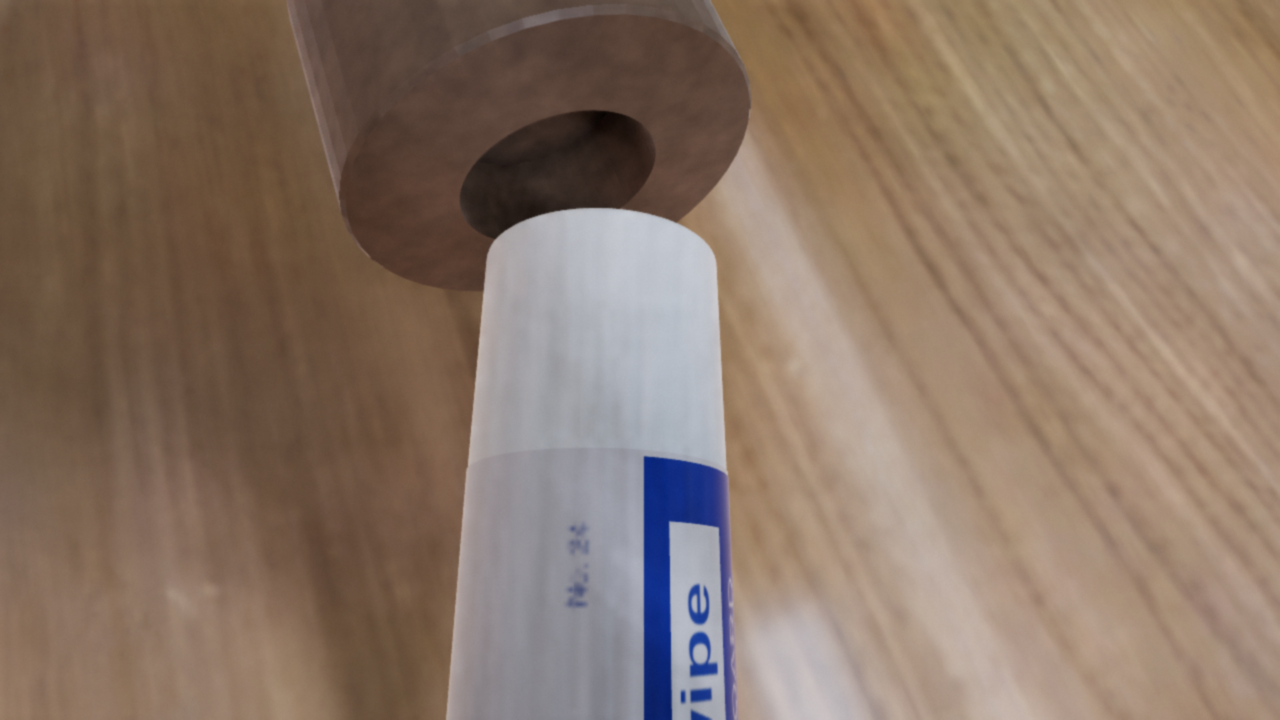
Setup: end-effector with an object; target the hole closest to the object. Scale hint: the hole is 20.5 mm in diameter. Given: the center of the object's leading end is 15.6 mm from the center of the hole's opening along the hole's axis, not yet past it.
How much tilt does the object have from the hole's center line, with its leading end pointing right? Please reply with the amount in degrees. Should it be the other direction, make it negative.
20
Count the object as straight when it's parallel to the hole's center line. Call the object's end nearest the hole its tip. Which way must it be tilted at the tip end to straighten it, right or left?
left
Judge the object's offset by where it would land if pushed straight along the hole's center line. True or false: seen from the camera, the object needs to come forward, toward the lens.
False
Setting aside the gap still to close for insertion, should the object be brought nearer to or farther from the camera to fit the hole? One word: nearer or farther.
farther
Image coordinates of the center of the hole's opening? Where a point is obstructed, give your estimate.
(560, 183)
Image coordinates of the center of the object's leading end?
(602, 266)
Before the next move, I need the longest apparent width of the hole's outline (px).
205 px
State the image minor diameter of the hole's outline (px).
117 px
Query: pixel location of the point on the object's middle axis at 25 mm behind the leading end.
(596, 595)
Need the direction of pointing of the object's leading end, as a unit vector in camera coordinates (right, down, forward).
[0.00, -0.94, 0.33]
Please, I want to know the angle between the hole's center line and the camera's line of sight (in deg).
57°
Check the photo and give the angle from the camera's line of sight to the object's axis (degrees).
63°
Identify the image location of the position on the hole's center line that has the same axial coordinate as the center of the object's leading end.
(612, 317)
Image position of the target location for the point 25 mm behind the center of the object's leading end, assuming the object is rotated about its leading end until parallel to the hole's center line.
(722, 571)
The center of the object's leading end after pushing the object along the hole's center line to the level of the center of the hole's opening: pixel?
(542, 114)
